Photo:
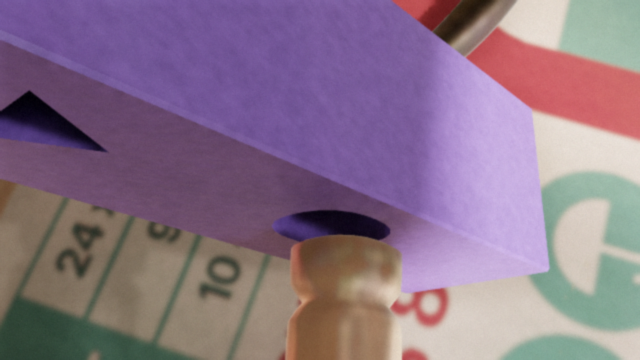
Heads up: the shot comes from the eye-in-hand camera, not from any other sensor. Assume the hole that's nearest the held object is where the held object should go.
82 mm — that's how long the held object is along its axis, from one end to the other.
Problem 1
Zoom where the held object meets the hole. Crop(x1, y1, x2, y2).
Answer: crop(140, 80, 420, 360)
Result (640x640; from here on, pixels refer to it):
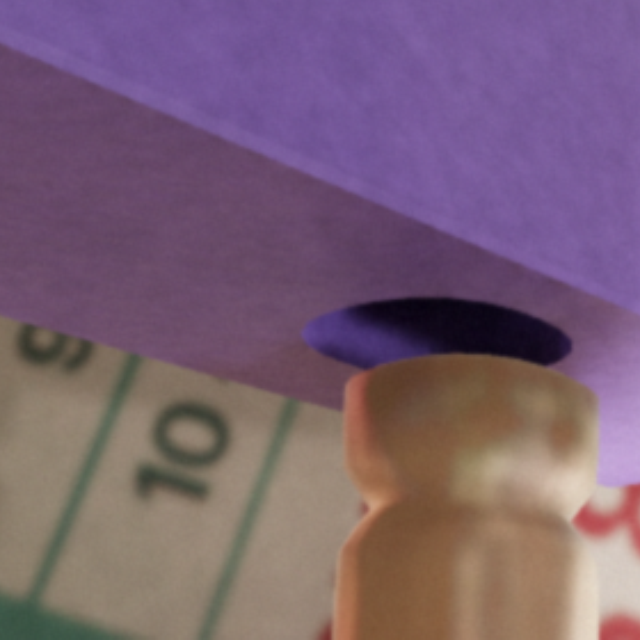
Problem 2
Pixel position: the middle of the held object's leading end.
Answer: [473, 387]
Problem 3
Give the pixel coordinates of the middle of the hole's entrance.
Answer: [438, 342]
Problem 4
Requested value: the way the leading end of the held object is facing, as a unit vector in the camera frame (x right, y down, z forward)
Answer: [0.04, -0.93, 0.37]
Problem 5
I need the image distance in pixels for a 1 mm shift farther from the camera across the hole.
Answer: 5.3
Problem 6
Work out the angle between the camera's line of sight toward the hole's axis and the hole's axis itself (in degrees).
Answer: 73
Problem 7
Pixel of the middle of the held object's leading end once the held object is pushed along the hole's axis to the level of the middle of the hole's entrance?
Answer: [473, 356]
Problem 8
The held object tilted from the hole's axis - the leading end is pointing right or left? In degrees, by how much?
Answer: 1° right
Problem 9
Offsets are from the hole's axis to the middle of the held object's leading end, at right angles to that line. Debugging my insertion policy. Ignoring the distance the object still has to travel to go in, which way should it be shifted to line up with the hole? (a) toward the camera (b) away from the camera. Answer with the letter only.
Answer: a
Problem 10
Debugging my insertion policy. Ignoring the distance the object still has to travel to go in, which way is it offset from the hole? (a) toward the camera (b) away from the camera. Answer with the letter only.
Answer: b
